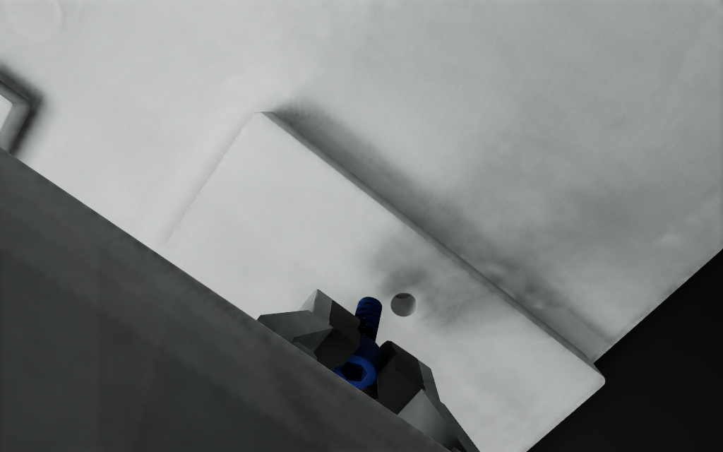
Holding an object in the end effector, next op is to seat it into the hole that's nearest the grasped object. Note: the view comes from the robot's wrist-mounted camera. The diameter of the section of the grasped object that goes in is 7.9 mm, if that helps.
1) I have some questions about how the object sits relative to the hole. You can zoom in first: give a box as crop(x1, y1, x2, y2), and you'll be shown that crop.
crop(280, 230, 460, 410)
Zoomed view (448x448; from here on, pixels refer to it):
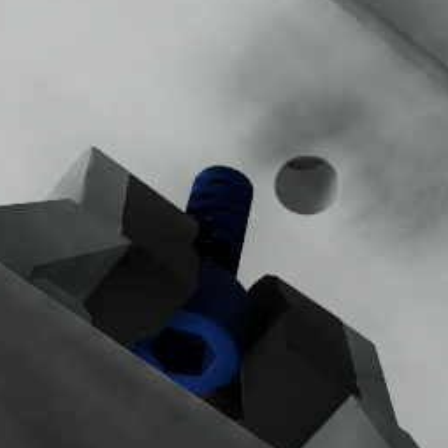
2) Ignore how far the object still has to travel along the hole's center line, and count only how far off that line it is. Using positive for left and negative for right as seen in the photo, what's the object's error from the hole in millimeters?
+11.1 mm
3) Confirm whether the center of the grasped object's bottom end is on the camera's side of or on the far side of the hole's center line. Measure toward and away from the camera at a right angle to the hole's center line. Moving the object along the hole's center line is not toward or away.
Camera's side
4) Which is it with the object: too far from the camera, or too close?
Too close to the camera, 4.2 mm.
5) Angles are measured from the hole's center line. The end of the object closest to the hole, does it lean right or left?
It leans right.
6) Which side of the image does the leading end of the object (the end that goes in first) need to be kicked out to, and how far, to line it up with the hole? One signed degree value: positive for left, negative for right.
8.2°
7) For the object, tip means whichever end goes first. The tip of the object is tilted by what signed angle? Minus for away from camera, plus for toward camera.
+10.9°
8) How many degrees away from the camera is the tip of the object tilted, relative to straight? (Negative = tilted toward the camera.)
-10.9°
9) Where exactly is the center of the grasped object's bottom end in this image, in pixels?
(223, 187)
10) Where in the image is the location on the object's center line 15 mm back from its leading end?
(203, 268)
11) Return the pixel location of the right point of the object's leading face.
(254, 189)
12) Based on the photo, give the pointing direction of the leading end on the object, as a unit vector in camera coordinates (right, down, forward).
[0.17, -0.46, 0.87]
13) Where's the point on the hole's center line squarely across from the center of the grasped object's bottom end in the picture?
(311, 214)
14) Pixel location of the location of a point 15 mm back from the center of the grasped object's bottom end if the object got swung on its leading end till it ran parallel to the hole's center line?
(220, 248)
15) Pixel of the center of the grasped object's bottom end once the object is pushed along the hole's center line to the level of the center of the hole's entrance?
(225, 160)
